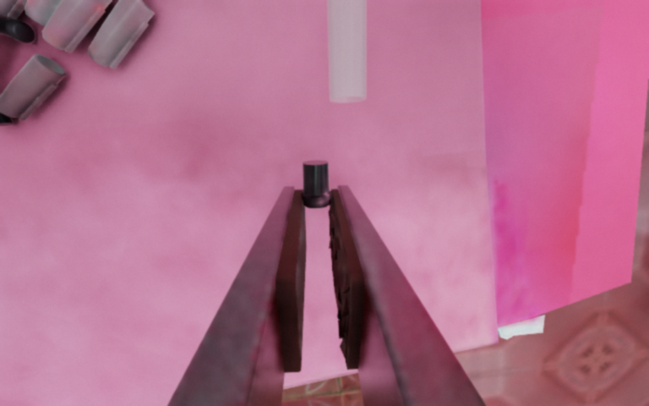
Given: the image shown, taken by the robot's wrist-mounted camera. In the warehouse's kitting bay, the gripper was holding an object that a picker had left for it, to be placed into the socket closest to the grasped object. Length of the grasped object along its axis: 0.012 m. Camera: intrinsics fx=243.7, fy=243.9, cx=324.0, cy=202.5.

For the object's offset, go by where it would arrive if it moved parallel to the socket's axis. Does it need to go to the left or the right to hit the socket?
right

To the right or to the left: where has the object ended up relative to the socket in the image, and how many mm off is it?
To the left, 9 mm

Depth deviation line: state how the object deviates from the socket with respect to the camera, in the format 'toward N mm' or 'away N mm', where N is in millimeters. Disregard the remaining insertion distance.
toward 2 mm

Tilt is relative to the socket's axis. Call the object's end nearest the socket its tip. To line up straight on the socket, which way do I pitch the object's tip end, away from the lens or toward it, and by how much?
Away from the lens, 6°
